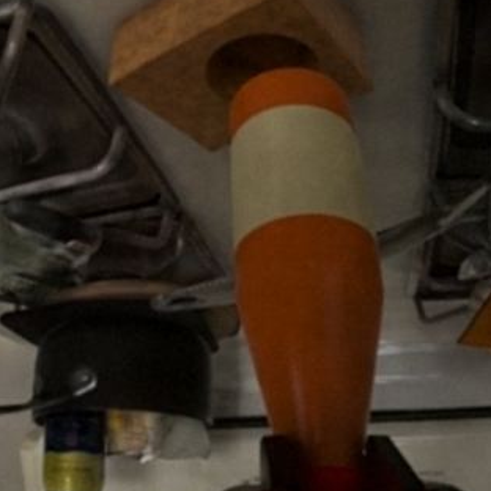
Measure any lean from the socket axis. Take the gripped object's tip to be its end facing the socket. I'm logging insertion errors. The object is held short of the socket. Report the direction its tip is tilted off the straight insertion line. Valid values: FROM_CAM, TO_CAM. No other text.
FROM_CAM
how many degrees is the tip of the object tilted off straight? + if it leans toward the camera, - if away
-9°
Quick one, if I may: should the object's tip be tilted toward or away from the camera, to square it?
Toward
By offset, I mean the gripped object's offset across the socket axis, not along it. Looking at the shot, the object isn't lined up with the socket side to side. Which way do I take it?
Left
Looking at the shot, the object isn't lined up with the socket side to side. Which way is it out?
Right
